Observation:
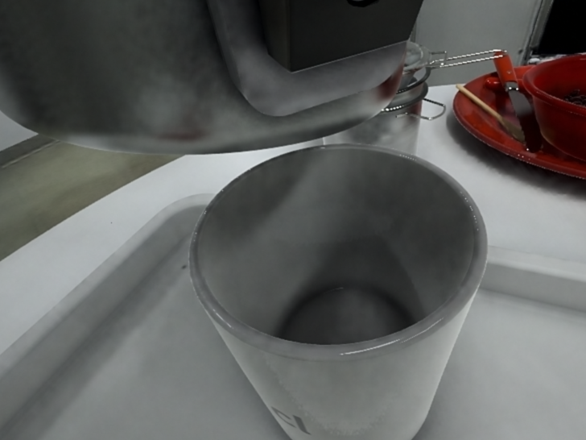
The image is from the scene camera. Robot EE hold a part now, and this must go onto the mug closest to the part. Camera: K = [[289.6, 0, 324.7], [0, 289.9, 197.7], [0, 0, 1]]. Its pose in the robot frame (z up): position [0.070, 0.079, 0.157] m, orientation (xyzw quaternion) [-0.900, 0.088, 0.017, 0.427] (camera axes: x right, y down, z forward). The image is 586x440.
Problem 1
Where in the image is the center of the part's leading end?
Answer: (230, 87)

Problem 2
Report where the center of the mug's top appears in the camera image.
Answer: (331, 210)

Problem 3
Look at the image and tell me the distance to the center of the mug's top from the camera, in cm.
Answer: 8.3 cm

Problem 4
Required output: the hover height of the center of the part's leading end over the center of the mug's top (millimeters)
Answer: 31.3 mm

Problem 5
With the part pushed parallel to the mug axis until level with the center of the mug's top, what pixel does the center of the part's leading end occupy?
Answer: (258, 179)

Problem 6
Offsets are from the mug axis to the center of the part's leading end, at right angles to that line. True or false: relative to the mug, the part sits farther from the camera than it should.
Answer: True

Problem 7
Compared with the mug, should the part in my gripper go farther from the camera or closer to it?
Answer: It should go closer to the camera.

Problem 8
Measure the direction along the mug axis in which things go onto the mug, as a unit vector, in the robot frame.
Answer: [0.00, 0.00, -1.00]

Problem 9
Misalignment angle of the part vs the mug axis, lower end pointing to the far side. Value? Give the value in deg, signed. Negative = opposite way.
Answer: -2

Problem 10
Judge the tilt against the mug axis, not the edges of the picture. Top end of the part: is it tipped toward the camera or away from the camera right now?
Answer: away

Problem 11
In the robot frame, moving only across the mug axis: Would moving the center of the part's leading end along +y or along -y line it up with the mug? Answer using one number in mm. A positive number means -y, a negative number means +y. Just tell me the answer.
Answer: +21.7

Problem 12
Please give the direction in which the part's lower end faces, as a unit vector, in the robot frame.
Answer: [-0.15, -0.05, -0.99]

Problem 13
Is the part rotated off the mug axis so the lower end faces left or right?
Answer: Left

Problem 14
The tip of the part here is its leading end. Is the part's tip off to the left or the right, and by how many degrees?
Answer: The left, 9°
